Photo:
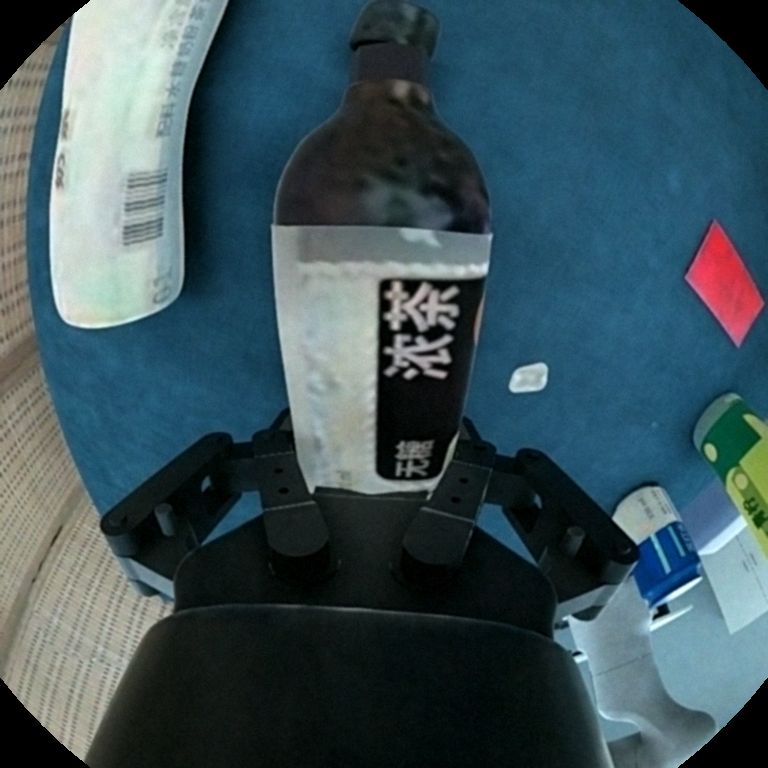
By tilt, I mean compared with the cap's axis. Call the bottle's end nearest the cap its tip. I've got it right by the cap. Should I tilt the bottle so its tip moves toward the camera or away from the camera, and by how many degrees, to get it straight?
Tip toward the camera, 4°
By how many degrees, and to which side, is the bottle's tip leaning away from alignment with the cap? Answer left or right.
13 degrees, left
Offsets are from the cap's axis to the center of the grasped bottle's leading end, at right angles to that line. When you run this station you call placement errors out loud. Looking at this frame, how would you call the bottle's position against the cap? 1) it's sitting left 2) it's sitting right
2
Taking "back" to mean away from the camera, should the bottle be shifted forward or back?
back
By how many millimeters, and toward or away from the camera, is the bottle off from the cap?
13.7 mm toward the camera.
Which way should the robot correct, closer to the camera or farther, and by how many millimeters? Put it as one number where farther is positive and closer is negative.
+13.7 mm
